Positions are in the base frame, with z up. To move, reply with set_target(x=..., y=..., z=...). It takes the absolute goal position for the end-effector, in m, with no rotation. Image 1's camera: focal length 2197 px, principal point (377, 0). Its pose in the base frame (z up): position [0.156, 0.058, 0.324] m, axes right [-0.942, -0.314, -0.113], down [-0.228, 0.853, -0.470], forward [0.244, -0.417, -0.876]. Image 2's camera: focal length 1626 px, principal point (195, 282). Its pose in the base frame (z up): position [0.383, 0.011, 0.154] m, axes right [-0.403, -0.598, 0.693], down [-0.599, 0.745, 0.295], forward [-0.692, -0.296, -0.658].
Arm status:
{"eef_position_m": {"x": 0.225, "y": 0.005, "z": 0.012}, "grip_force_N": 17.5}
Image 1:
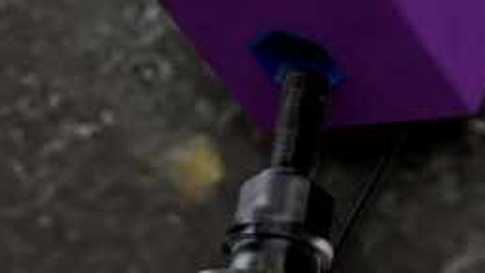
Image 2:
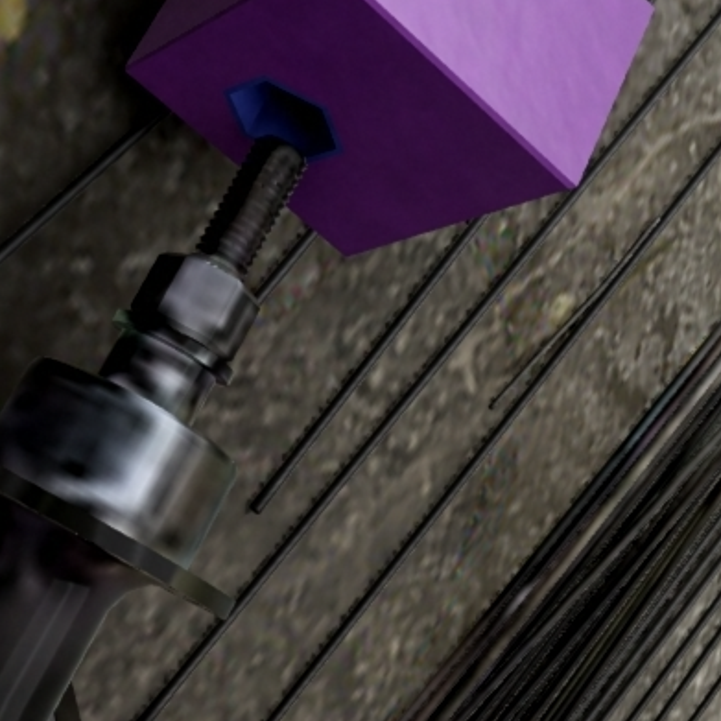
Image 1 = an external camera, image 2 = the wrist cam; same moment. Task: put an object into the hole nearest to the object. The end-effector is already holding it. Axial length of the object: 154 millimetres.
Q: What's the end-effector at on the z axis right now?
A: 0.012 m
